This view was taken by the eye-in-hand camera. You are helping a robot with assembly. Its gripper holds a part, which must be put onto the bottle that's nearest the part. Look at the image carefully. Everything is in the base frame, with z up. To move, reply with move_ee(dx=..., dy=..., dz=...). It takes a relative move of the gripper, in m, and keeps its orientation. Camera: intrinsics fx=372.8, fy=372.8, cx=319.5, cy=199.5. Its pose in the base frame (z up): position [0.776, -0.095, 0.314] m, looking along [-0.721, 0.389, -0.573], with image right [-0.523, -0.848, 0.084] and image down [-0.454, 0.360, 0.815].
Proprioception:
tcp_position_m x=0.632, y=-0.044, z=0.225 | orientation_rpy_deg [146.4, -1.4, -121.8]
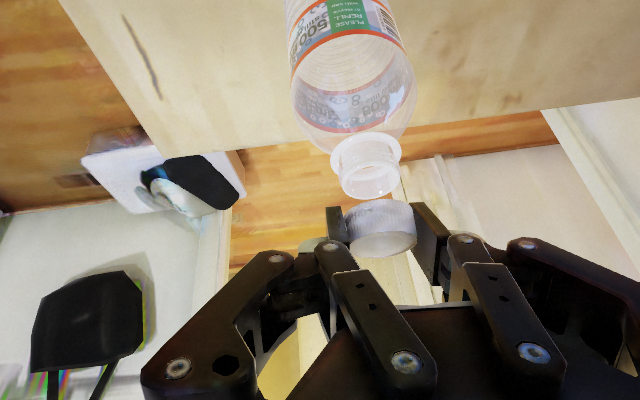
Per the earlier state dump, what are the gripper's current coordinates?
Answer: x=0.632, y=-0.044, z=0.225
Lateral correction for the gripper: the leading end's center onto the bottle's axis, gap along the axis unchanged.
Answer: move_ee(dx=0.011, dy=-0.004, dz=0.000)
